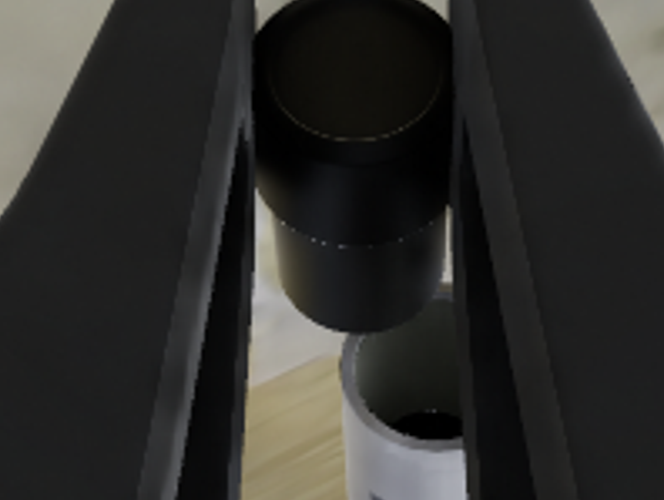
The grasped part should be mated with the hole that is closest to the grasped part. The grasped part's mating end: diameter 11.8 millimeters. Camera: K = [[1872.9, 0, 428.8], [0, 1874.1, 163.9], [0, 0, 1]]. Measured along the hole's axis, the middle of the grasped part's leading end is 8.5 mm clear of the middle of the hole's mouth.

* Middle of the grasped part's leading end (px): x=361, y=263
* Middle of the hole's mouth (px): x=436, y=364
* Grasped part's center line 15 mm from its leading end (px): x=357, y=147
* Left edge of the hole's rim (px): x=352, y=364
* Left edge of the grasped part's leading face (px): x=277, y=264
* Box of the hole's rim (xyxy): [353, 292, 518, 439]
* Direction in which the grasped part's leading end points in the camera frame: [-0.02, 0.53, 0.84]
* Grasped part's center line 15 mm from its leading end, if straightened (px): x=356, y=141
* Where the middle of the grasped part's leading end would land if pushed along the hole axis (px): x=363, y=323
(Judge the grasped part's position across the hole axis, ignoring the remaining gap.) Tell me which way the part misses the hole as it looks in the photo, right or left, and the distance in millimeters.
Left, 5.3 millimeters
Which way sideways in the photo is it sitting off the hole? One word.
left
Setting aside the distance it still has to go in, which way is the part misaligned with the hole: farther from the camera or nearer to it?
Farther
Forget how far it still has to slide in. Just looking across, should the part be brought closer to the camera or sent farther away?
closer
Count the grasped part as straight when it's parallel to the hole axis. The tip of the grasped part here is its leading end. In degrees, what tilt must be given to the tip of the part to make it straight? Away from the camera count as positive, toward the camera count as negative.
-1.7°
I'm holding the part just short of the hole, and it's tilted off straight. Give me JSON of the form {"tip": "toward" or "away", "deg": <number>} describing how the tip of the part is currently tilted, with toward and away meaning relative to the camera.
{"tip": "away", "deg": 1.7}
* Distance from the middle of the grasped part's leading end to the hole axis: 6.3 mm
